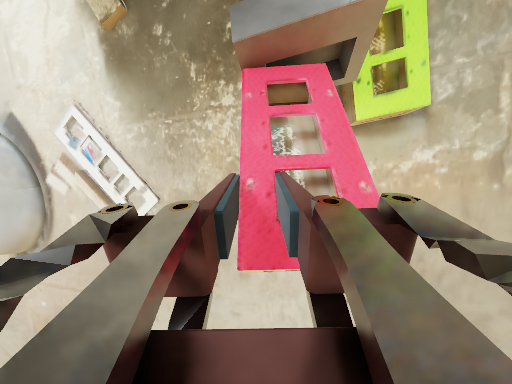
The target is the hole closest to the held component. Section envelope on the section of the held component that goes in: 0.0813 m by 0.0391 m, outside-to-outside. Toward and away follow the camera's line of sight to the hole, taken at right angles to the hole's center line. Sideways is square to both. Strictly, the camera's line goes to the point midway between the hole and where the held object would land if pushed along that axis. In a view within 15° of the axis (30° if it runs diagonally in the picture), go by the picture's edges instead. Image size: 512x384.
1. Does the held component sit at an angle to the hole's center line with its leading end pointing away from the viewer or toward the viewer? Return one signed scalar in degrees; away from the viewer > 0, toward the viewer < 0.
12
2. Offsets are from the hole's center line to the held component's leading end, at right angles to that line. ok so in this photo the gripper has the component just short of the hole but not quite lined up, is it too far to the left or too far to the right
too far to the left
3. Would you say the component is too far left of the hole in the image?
Yes
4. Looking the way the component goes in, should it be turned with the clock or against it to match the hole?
Against it
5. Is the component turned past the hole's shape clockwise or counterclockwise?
clockwise
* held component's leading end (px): (281, 86)
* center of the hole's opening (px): (307, 71)
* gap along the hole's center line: 6.6 mm
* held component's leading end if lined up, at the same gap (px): (308, 76)
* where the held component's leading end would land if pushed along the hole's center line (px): (281, 81)
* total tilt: 12°
